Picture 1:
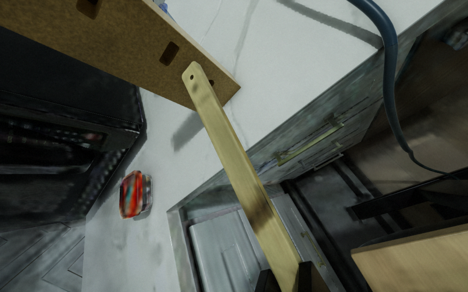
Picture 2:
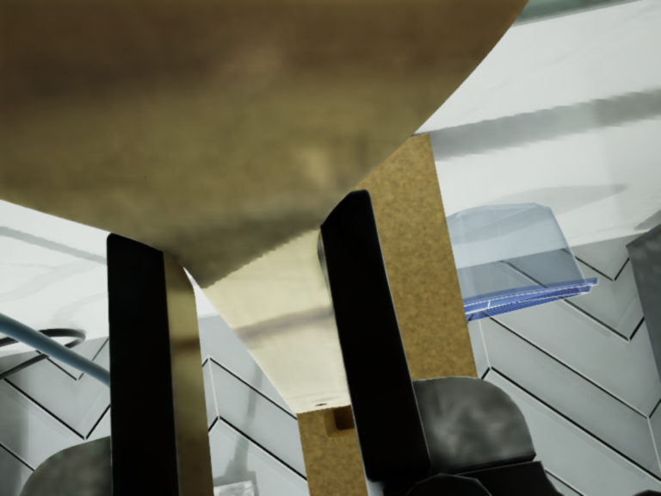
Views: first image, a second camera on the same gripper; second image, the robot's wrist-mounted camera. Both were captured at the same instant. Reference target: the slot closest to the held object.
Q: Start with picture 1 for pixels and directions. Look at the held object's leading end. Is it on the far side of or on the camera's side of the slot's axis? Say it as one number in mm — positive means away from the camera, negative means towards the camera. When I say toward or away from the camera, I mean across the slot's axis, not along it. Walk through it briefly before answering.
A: Leading end at x=190, y=69, slot at x=169, y=54
Gap along the axis ≈ 29.8 mm
Pushed straight in, it lands at x=182, y=54
Its miss has a component of 5.1 px away from the camera
Scale that way ≈ 1.03 px/mm
Offset = 5.1 / 1.03 = 5.0 mm
Answer: +5.0

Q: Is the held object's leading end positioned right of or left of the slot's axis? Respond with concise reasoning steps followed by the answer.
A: Leading end at x=190, y=69, slot at x=169, y=54
Gap along the axis ≈ 29.8 mm
Pushed straight in, it lands at x=182, y=54
Its miss has a component of 11.7 px right
Scale that way ≈ 0.93 px/mm
Offset = 11.7 / 0.93 = 12.6 mm
Answer: Right

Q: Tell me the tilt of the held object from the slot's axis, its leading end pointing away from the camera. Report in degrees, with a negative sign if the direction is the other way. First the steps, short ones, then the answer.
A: If it were straight, the held object would be seen about 31° from end-on
It's seen about 42° from end-on
Its rear end leans 42 - 31 = 11° away from the camera, so its leading end points towards the camera
Answer: -11
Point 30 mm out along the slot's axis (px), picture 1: x=175, y=69
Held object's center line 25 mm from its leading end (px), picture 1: x=199, y=87
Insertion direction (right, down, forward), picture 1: [-0.42, -0.78, 0.47]
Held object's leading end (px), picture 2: x=321, y=398
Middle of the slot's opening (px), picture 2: x=355, y=419
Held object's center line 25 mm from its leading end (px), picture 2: x=317, y=388
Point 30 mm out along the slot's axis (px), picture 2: x=348, y=424
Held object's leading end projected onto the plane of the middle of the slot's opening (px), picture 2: x=330, y=395

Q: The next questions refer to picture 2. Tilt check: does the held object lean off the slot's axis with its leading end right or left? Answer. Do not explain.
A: Left

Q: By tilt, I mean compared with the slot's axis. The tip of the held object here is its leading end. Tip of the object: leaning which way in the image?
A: Left
